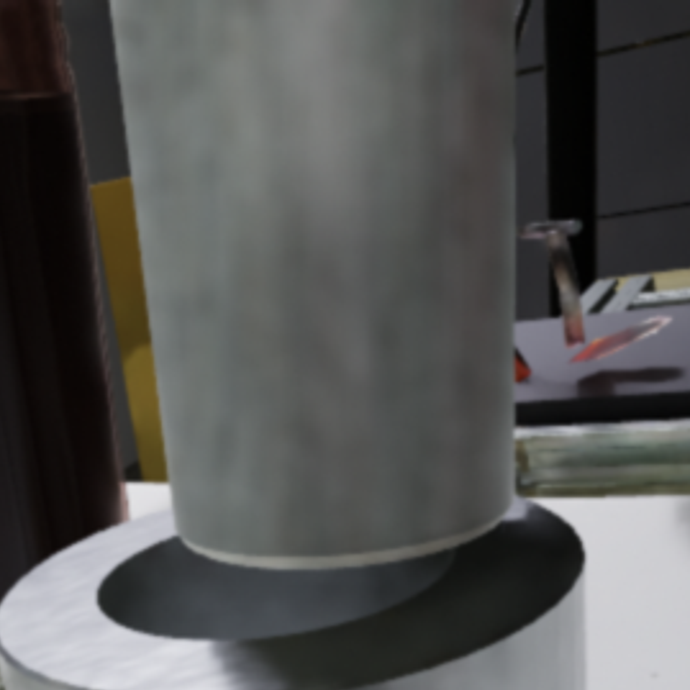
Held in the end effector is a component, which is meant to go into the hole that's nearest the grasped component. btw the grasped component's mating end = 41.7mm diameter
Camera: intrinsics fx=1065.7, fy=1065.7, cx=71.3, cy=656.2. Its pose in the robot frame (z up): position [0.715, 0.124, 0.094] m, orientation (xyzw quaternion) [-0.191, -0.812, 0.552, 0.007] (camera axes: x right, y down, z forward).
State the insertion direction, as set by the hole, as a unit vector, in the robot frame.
[0.00, 0.00, -1.00]
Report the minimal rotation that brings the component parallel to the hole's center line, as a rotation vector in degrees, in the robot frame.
[-1, 3, 0]
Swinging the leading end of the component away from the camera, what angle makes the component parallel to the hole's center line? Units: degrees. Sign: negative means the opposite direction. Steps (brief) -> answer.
If it were straight, the component would be seen about 71° from end-on
It's seen about 74° from end-on
Its back end leans 74 - 71 = 3° away from the camera, so its leading end points towards the camera
Final answer: 3
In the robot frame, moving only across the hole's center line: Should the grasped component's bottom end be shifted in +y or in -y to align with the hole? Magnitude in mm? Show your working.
Move right ≈ -9.6 mm, along [-0.88, 0.47, 0.00]
Move away from the camera ≈ -2.0 mm, along [-0.47, -0.88, 0.00]
y: -9.6 × 0.47 + -2.0 × -0.88 = -2.8 mm
Final answer: -y, 2.8 mm
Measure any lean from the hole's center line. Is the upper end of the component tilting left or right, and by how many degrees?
Right, 2 degrees
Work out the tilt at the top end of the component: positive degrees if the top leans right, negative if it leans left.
+2°
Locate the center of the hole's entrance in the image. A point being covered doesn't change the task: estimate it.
(268, 566)
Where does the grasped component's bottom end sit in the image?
(340, 524)
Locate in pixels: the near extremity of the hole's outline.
(270, 637)
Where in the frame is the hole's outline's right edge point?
(452, 541)
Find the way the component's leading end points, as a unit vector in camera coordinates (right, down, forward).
[0.16, 0.92, 0.36]
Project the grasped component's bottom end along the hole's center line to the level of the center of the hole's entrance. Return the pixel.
(342, 550)
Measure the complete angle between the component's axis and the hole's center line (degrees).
3°
